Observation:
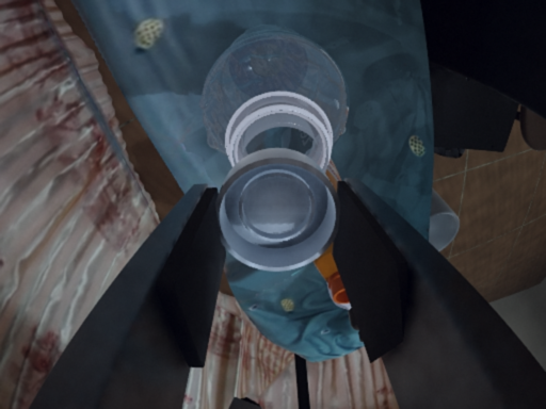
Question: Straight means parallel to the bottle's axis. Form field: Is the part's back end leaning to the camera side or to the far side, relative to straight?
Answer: The back end leans 14° to the camera side.
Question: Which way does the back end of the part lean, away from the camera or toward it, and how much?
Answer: Toward the camera, 14 degrees.
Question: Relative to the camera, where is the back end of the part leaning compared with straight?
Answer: Toward the camera
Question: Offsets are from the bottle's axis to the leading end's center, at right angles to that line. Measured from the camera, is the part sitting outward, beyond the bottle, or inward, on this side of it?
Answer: Outward
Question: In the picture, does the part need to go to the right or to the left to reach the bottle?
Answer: It needs to go to the right.
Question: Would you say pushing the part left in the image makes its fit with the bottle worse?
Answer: Yes
